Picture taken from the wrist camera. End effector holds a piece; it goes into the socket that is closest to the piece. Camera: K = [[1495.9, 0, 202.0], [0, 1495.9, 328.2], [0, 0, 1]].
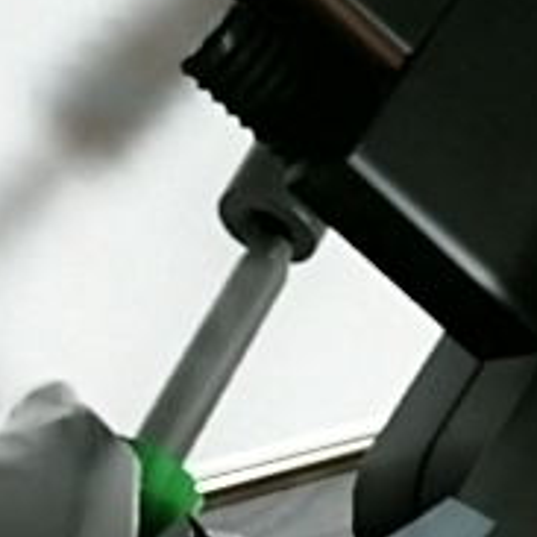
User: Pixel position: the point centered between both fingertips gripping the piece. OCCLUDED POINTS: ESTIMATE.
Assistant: [118, 509]

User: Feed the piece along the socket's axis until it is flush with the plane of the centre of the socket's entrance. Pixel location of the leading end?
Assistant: [284, 231]

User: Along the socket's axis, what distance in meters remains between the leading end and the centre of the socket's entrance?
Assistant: 0.0018 m

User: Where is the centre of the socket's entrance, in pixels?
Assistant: [265, 228]

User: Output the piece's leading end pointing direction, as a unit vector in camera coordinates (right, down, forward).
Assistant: [0.45, -0.77, 0.45]

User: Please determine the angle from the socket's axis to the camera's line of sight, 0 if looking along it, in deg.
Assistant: 58

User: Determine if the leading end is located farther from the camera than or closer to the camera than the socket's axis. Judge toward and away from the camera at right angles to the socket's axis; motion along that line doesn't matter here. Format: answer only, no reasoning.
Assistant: Closer

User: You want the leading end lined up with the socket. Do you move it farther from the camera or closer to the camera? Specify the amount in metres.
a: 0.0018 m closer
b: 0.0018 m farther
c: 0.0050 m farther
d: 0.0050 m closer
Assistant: b

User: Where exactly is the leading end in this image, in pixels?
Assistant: [279, 241]

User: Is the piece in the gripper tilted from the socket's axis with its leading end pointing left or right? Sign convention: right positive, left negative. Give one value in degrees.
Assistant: 1

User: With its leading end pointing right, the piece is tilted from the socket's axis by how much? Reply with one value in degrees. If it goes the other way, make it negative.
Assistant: 1

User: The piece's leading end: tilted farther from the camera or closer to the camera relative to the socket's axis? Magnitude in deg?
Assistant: 0°

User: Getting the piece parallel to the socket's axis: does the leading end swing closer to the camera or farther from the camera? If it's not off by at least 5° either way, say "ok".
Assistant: ok
